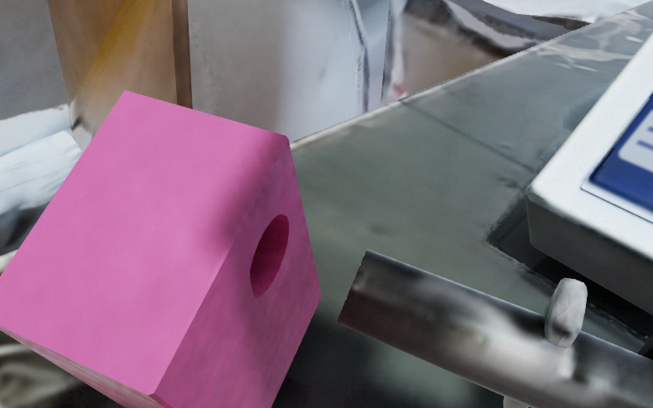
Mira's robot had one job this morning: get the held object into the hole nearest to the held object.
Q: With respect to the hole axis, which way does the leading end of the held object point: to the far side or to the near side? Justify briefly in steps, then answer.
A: If it were straight, the held object would be seen about 79° from end-on
It's seen about 88° from end-on
Its tail end leans 88 - 79 = 9° to the far side, so its leading end points to the near side
Answer: Near side

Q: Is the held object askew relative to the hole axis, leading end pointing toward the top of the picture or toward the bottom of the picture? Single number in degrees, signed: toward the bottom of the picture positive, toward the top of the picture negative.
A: -3

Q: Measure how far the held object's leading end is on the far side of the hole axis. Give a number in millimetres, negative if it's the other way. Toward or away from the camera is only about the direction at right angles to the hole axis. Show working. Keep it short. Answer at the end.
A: Leading end at (350, 285), hole at (269, 256)
Gap along the axis ≈ 18.0 mm
Pushed straight in, it lands at (269, 256)
Its miss has a component of 0.6 px to the near side
Scale that way ≈ 1.53 px/mm
Offset = 0.6 / 1.53 = 0.4 mm
Answer: -0.4
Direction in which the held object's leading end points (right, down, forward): [-0.91, -0.37, 0.17]
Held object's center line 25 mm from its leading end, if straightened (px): (475, 330)
